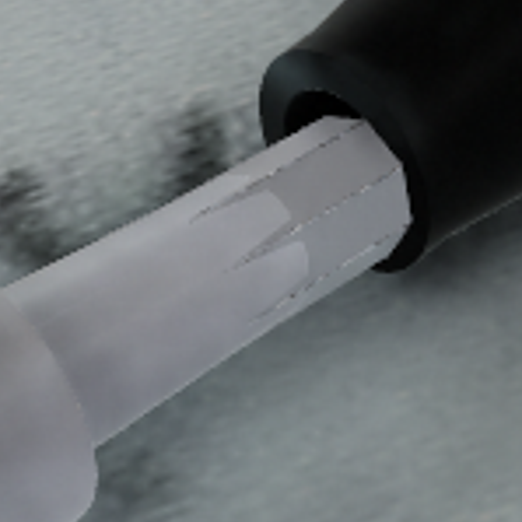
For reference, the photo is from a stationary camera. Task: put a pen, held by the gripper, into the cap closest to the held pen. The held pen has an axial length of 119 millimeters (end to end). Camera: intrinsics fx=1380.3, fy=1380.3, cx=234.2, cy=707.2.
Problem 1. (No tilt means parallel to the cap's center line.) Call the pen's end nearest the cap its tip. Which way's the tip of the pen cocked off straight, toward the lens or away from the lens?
Away
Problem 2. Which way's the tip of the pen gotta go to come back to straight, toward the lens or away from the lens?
Toward
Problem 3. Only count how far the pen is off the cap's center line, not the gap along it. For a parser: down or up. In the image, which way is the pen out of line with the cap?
down
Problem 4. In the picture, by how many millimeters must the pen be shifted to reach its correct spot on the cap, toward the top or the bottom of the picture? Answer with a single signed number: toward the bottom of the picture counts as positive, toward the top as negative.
-1.6 mm
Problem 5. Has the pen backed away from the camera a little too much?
No
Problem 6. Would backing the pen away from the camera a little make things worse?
No
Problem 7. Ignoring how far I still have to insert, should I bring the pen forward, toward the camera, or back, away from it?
I should bring it back.
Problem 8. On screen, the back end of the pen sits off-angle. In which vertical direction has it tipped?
Up
